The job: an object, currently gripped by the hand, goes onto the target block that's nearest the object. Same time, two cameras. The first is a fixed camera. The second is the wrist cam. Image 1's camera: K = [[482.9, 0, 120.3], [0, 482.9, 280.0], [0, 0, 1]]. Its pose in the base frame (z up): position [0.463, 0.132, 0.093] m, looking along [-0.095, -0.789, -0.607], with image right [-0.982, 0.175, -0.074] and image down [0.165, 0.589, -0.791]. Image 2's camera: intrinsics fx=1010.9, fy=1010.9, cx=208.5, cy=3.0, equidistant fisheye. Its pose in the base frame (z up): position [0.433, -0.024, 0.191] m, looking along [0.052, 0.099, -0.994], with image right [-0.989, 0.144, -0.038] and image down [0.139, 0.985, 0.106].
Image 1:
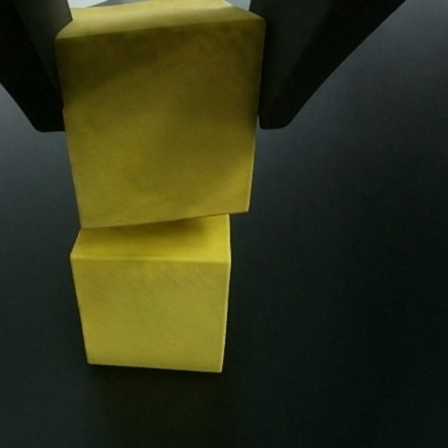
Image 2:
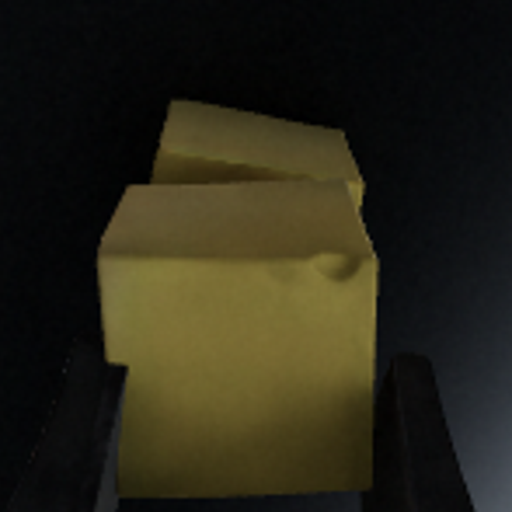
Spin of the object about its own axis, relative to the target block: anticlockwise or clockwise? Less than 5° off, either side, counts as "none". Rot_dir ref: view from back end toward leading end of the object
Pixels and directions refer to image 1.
Anticlockwise
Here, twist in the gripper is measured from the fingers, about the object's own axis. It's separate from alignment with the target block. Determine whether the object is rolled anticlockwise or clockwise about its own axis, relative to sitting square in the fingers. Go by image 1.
Anticlockwise
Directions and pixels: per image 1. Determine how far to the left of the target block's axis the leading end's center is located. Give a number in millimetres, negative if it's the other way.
-0.1
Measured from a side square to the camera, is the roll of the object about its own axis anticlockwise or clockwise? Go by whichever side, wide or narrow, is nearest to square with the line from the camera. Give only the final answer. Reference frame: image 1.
Anticlockwise
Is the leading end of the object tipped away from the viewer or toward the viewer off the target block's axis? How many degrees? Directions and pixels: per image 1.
0°
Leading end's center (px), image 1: x=154, y=184
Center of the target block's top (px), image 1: x=154, y=215
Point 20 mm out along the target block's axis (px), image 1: x=151, y=132
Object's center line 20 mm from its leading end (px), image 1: x=151, y=93
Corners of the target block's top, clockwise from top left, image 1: x=97, y=182, x=228, y=183, x=230, y=260, x=66, y=255
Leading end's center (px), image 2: x=242, y=286
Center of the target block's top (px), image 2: x=242, y=265
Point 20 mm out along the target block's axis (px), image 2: x=241, y=314
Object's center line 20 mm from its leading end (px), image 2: x=241, y=339
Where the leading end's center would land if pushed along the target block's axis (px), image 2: x=242, y=267
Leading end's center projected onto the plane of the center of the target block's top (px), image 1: x=155, y=216
